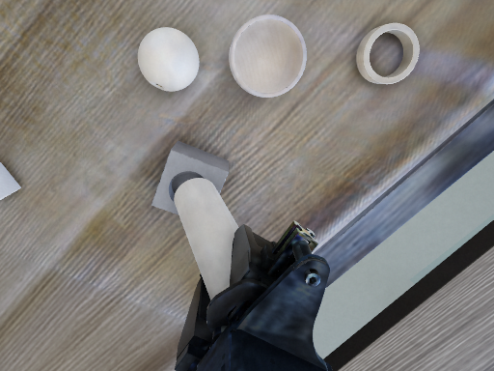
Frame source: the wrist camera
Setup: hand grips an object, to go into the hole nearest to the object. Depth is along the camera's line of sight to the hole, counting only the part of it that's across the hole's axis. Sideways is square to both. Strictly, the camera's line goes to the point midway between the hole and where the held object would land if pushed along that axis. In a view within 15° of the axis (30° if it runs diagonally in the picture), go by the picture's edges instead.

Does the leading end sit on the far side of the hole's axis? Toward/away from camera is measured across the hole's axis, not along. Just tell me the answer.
no

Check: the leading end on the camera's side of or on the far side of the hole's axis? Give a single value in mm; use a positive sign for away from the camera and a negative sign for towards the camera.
-6.0

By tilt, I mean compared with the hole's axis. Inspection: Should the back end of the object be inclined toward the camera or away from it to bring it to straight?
The back end should be inclined 6.7° toward the camera.

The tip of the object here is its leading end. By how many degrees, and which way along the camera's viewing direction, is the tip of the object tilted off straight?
6.7° toward the camera

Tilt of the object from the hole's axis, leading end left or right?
left

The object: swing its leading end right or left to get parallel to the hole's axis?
right

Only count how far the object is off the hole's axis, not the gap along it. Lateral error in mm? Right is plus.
5.8 mm

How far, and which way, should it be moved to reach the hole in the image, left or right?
5.8 mm left
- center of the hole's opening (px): (189, 190)
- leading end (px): (195, 196)
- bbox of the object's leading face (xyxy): [174, 177, 216, 214]
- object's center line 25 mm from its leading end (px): (205, 217)
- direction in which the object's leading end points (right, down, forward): [-0.38, -0.51, 0.77]
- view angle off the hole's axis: 20.9°
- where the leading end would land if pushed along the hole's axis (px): (198, 186)
